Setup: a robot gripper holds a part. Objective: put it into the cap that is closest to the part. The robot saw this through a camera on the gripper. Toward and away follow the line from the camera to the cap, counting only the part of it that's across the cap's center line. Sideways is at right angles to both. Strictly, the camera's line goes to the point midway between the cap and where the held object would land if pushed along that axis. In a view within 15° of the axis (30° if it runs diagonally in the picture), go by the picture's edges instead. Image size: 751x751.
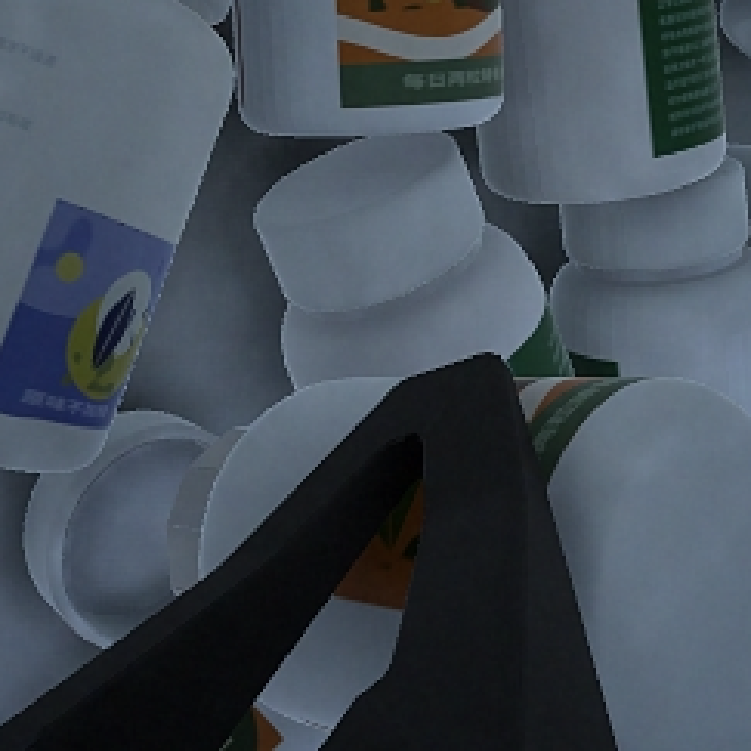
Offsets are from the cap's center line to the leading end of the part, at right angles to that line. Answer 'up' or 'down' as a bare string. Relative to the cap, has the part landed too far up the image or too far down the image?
up

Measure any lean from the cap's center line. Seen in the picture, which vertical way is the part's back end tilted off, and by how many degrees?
Up, 13°

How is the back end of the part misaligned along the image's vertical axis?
Tilted up
